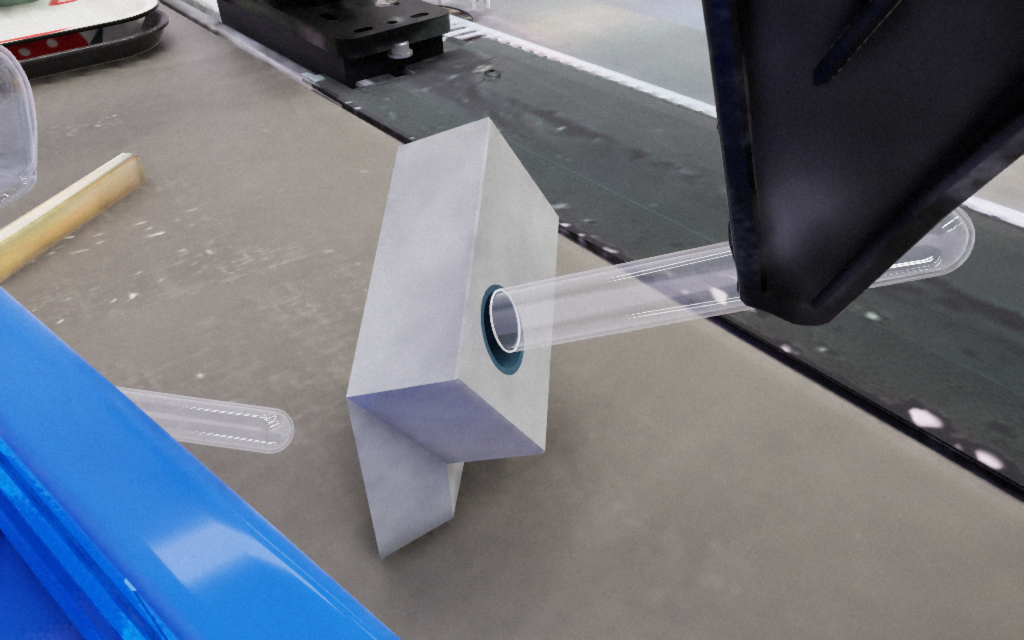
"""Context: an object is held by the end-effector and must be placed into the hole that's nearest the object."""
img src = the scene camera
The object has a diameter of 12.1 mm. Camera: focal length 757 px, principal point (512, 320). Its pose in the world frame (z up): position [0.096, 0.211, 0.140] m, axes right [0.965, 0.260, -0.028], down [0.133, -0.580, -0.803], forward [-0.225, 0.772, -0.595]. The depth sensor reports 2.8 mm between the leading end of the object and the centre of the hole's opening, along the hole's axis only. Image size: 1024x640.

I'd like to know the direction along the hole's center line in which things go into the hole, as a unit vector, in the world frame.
[-0.93, 0.00, -0.37]

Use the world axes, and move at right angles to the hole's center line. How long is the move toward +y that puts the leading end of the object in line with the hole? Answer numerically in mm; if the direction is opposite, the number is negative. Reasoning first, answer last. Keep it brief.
Move toward the bottom of the picture ≈ 1.6 mm, along [0.31, -0.52, -0.79]
Move away from the viewer ≈ 4.4 mm, along [0.19, 0.85, -0.49]
y: 1.6 × -0.52 + 4.4 × 0.85 = 2.9 mm
=> 2.9

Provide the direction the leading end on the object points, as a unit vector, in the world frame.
[-0.93, -0.01, -0.36]

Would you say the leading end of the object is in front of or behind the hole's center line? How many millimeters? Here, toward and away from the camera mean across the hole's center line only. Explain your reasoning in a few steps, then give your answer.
Leading end at (504, 320), hole at (503, 329)
Gap along the axis ≈ 2.8 mm
Pushed straight in, it lands at (491, 323)
Its miss has a component of 10.4 px toward the viewer
Scale that way ≈ 2.34 px/mm
Offset = 10.4 / 2.34 = 4.4 mm
=> In front, 4.4 mm

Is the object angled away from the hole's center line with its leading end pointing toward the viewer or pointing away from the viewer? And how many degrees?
Toward, 1°

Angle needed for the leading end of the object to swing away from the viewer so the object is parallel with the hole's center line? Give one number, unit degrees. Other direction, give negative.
1

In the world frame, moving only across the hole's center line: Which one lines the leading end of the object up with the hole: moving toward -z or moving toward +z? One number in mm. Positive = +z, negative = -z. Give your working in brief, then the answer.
Move toward the bottom of the picture ≈ 1.6 mm, along [0.31, -0.52, -0.79]
Move away from the viewer ≈ 4.4 mm, along [0.19, 0.85, -0.49]
z: 1.6 × -0.79 + 4.4 × -0.49 = -3.4 mm
=> -3.4

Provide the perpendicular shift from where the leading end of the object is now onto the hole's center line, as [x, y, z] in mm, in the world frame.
[1.3, 3.0, -3.4]
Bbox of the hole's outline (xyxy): [484, 290, 521, 368]
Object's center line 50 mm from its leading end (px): (784, 266)
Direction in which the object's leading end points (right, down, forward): [-0.89, 0.17, 0.41]
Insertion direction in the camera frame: [-0.89, 0.17, 0.43]
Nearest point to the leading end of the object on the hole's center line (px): (516, 327)
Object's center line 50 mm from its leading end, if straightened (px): (784, 266)
